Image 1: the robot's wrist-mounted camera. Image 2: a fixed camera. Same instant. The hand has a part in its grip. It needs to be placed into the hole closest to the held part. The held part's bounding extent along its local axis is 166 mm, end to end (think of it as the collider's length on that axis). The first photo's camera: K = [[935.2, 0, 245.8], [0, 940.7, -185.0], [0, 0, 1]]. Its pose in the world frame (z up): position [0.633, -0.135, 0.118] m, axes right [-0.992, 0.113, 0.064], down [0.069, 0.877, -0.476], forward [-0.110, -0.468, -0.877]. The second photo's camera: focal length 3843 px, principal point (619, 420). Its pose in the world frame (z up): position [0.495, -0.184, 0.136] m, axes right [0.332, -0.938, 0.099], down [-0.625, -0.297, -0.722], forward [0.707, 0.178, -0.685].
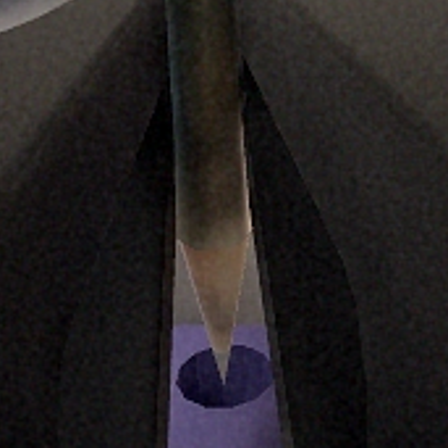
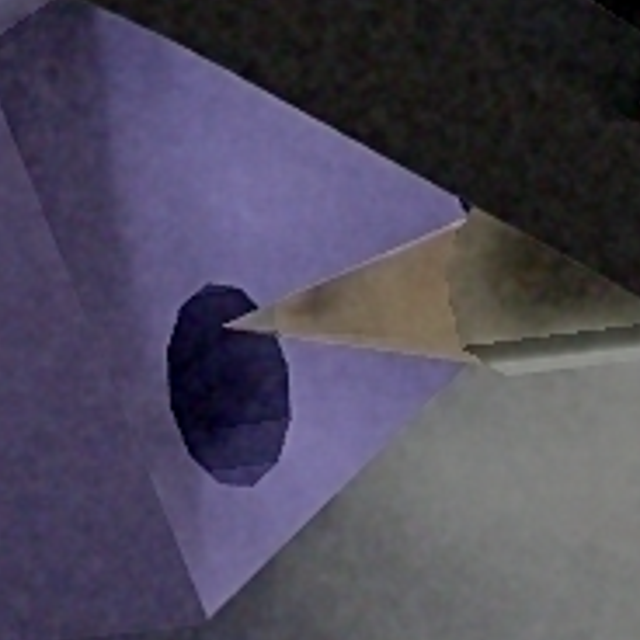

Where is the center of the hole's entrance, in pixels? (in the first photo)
(225, 374)

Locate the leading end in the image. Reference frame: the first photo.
(223, 385)

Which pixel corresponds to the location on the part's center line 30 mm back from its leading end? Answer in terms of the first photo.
(206, 97)

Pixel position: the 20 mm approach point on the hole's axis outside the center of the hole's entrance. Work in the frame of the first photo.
(212, 191)

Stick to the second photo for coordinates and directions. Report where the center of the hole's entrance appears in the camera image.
(230, 385)

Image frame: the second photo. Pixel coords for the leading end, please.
(220, 326)

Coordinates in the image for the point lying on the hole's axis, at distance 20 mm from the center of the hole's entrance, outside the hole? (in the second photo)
(562, 335)

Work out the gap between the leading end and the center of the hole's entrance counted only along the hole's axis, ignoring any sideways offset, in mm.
1 mm

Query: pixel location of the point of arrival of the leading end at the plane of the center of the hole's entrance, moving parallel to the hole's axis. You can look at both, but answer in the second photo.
(203, 329)

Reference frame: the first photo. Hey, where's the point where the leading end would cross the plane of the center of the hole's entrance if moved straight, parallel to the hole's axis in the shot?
(224, 395)

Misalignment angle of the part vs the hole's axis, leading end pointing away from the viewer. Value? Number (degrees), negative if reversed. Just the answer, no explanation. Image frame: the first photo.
-1

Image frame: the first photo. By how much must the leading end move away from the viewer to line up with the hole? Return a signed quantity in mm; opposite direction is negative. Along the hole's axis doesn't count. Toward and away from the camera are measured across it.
3

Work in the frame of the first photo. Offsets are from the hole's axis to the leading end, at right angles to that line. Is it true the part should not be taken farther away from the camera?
No
